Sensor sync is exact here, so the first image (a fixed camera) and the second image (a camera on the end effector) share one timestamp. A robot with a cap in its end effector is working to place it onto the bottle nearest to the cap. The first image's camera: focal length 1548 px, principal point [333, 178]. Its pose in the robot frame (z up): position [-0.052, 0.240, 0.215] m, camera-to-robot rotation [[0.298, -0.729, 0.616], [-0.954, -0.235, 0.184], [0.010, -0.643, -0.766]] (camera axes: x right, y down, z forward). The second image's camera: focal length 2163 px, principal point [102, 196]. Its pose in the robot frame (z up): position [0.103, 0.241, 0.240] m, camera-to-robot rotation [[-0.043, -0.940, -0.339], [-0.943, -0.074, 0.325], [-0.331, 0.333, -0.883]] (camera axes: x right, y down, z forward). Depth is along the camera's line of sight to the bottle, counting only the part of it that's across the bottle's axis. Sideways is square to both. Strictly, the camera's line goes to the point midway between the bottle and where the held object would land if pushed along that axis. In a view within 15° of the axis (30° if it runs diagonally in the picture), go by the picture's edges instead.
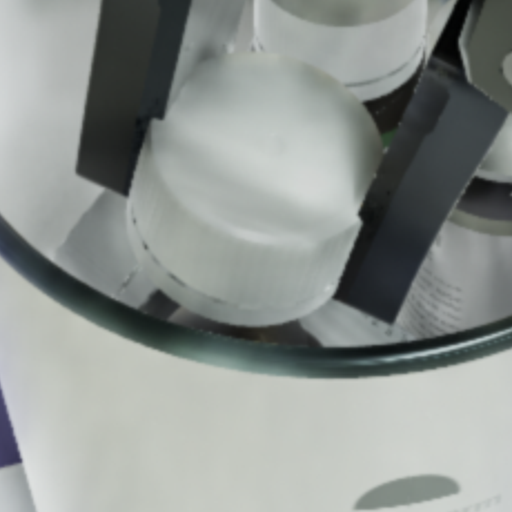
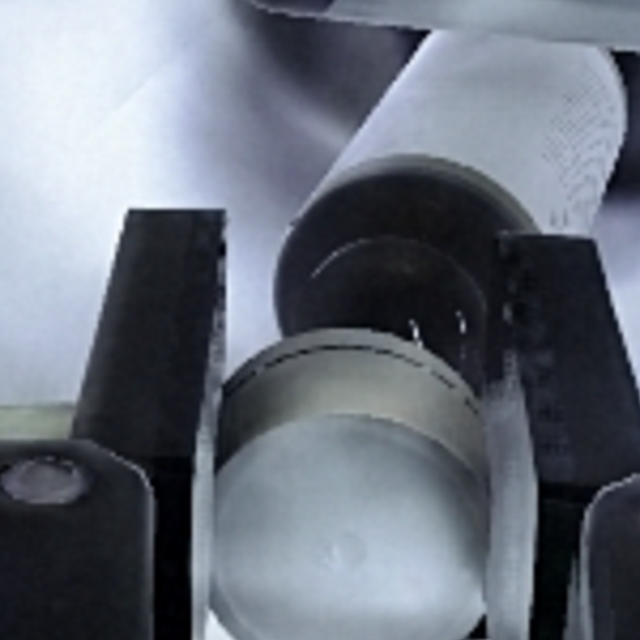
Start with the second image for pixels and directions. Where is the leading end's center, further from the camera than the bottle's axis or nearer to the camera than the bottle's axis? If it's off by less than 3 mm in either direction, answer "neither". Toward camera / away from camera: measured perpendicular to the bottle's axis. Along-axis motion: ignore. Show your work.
The second image: leading end at [344, 462], bottle at [383, 348]
The first image: leading end at [241, 227], bottle at [231, 351]
Let g be the gap along the axis, d the offset away from the second image's camera, and s the offset to the right in the second image
s ≈ 1.5 mm
In the second image it looks 8.6 mm out along the axis: 0.45 g + 0.89 d - 0.01 s = 8.6
In the first image it looks 11.5 mm out along the axis: 0.56 g - 0.55 d - 0.62 s = 11.5
Solving: g = 21.2 mm, d = -1.0 mm
Answer: neither
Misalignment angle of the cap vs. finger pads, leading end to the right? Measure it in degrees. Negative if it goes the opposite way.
0
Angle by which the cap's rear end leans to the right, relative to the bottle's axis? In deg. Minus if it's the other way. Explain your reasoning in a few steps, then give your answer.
Leading end at [344, 462]
10 mm back along its center line: [345, 529]
If it were straight, that would be at [310, 526]
The difference has a component of 31.9 px to the right
At about 14.75 px/mm, that's 31.9 / 14.75 = 2.2 mm
Its rear end leans asin(2.2 / 10) = 13° that way, so its leading end points to the left
Answer: 13
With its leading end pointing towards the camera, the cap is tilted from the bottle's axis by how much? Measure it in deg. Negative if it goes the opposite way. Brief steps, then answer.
Leading end at [344, 462]
10 mm back along its center line: [345, 529]
If it were straight, that would be at [310, 526]
The difference has a component of 12.0 px nearer to the camera
At about 12.44 px/mm, that's 12.0 / 12.44 = 1.0 mm
Its rear end leans asin(1.0 / 10) = 6° that way, so its leading end points further from the camera
Answer: -6
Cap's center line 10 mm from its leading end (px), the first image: [262, 165]
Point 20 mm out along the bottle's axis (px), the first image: [222, 233]
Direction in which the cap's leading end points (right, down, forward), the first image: [-0.24, 0.57, 0.79]
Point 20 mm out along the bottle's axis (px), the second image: [324, 455]
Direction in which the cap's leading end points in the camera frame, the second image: [0.10, -0.35, 0.93]
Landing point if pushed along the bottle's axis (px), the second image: [404, 346]
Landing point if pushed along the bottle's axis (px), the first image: [248, 353]
